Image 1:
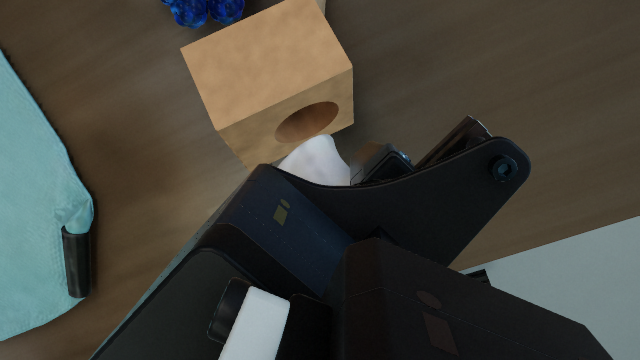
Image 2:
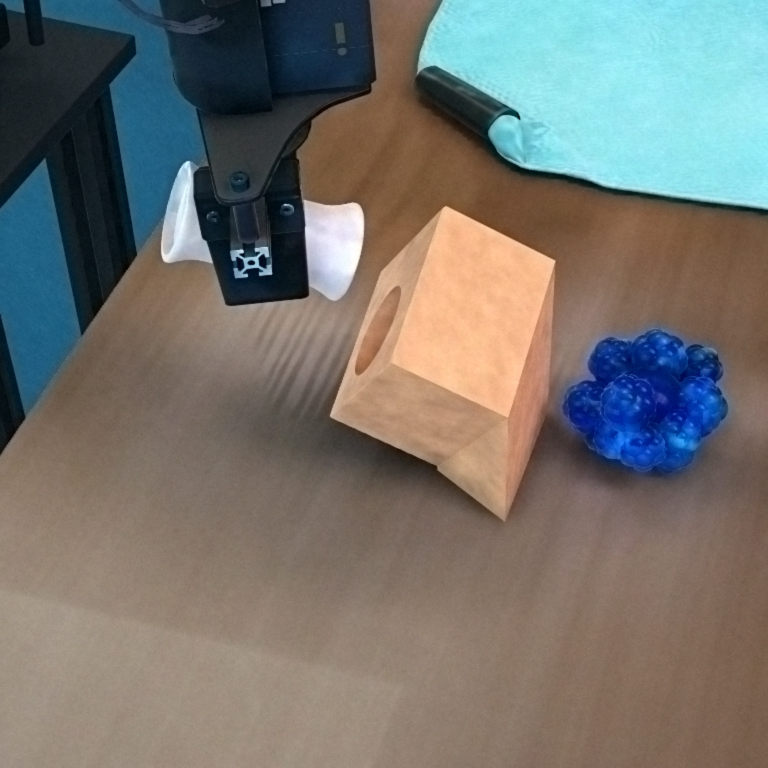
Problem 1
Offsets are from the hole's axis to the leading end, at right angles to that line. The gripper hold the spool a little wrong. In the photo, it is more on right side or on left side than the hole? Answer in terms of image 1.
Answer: Left side
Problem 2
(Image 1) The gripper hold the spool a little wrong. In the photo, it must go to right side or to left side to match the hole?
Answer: Right side
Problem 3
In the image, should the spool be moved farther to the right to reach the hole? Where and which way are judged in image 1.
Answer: Yes
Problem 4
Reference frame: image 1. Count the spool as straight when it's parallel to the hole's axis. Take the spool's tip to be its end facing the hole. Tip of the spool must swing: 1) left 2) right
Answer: 2
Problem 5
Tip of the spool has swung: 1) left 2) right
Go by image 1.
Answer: 1
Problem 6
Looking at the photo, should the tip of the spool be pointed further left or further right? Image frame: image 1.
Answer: It should be pointed further right.
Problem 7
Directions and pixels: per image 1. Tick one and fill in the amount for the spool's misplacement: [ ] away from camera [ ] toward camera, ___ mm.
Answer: Toward camera, 17.8 mm
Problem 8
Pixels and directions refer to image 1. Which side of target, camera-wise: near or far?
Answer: Near.
